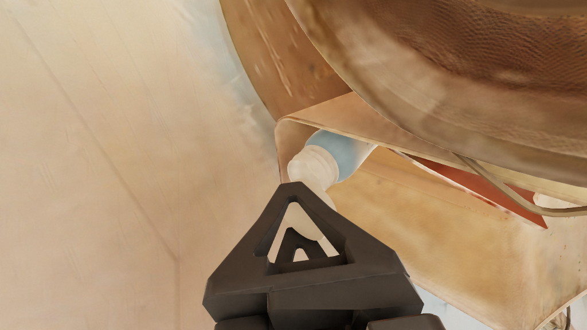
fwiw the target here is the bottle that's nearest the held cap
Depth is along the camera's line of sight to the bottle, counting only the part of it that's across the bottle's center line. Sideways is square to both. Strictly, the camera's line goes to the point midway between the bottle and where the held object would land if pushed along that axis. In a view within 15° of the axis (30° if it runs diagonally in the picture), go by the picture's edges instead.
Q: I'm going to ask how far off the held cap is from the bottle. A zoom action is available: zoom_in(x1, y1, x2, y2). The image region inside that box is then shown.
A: zoom_in(250, 120, 410, 280)
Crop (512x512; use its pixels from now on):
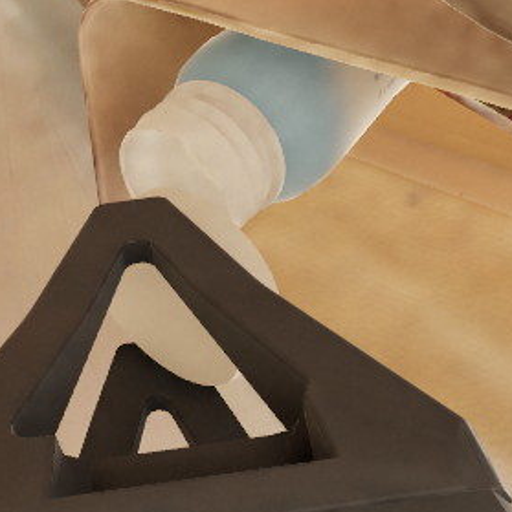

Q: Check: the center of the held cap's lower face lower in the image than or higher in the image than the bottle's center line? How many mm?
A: lower, 17.6 mm

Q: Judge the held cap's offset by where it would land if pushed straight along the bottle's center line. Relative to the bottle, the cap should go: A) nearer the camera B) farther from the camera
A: B

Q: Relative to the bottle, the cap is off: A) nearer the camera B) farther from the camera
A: A
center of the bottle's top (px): [171, 188]
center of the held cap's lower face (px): [199, 268]
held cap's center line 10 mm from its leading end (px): [169, 296]
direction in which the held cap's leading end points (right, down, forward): [0.66, -0.49, 0.57]
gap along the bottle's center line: 16.9 mm
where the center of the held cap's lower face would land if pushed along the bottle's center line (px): [243, 224]
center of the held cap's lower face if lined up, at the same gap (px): [126, 226]
